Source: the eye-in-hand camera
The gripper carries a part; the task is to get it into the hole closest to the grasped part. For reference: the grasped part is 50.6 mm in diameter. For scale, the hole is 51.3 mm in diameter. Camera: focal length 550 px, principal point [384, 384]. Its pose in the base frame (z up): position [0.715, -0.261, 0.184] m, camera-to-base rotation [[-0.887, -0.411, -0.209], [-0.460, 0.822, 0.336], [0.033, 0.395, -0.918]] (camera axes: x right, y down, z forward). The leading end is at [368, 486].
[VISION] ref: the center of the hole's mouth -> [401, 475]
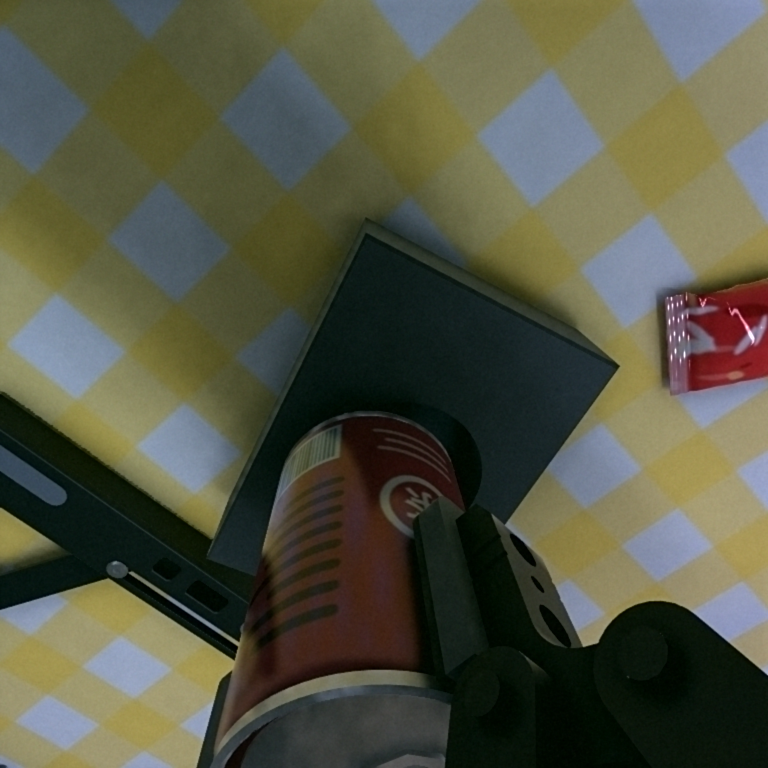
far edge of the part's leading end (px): [373, 555]
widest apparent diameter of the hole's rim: 163 px
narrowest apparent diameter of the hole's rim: 138 px
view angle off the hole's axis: 32.9°
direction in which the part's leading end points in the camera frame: [-0.04, -0.39, 0.92]
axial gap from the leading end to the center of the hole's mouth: 12.4 mm
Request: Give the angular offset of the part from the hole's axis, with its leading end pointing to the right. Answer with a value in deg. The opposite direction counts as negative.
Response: -0.3
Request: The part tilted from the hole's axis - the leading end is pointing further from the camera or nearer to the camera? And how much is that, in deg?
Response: further, 0.4°
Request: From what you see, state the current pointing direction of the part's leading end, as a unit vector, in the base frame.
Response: [0.00, 0.01, -1.00]
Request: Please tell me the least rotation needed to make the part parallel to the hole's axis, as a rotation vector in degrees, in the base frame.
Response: [-1, 0, 0]
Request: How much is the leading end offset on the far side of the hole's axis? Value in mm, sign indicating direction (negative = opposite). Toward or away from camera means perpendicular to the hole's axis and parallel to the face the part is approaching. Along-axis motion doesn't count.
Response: -5.2
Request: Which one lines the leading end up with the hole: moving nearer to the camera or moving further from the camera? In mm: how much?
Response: further, 5.2 mm
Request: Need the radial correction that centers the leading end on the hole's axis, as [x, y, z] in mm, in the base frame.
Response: [-11.4, -0.7, 0.0]
